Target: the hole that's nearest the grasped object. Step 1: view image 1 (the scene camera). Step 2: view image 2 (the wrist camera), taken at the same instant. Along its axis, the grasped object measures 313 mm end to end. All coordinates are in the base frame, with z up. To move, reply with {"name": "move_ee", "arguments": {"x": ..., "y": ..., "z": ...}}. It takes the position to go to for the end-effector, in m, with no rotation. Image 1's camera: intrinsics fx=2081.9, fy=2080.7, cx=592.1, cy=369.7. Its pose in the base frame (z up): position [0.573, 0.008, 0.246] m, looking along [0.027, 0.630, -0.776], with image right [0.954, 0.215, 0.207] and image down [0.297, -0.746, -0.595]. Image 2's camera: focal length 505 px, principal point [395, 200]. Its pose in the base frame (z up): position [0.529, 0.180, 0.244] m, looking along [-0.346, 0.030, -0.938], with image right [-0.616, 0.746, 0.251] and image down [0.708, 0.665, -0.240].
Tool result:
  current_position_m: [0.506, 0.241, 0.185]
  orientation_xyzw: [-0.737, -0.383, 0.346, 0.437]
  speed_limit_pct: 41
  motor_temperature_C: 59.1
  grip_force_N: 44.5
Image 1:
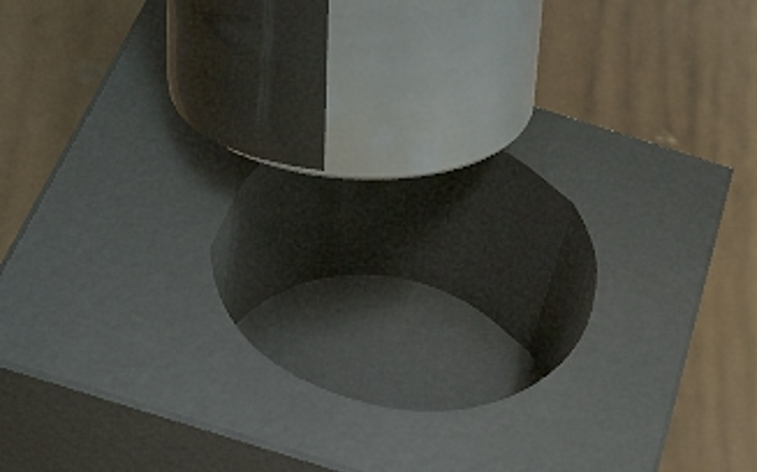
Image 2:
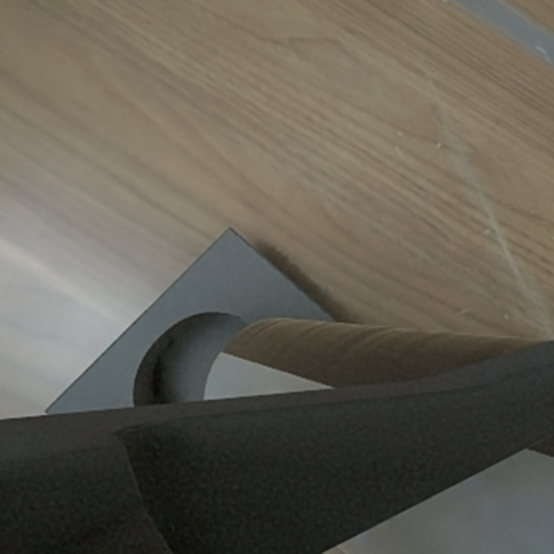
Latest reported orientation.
[-0.737, -0.383, 0.346, 0.437]
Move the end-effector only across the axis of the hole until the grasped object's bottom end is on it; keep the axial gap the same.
{"name": "move_ee", "arguments": {"x": 0.519, "y": 0.224, "z": 0.185}}
